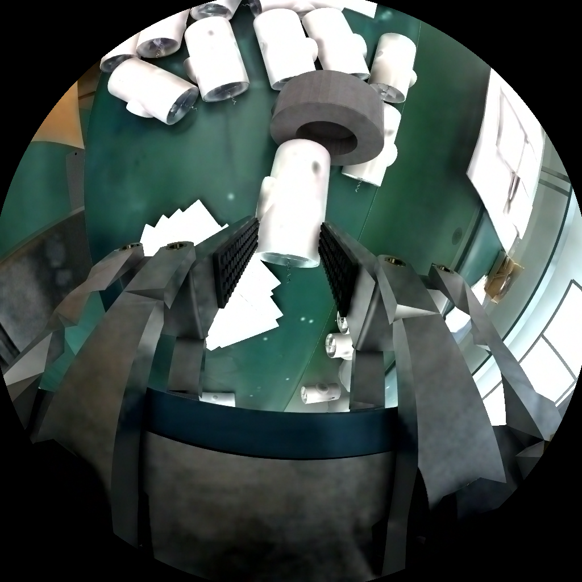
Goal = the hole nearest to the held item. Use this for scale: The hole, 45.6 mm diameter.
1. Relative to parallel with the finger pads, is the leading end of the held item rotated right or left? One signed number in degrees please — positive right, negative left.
+4
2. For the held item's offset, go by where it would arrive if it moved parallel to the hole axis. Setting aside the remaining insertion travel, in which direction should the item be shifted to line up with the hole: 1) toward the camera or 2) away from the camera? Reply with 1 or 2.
1
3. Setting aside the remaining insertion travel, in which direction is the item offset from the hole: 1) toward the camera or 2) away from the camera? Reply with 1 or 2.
2
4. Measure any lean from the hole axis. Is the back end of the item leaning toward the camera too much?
Yes
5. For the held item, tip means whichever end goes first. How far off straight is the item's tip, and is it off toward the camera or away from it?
10°, away from the camera
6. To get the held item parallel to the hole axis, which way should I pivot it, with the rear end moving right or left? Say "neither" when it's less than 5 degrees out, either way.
neither
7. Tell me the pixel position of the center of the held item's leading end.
(303, 155)
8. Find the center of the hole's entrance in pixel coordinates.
(326, 139)
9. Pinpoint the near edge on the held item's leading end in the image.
(305, 137)
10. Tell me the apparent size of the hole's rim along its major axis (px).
63
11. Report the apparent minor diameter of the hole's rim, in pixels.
33
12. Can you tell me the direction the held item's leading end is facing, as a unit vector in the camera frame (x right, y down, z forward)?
[0.15, -0.99, 0.05]
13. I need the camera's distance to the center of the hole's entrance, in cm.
16.6 cm
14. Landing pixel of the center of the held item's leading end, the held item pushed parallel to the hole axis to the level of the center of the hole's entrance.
(304, 151)
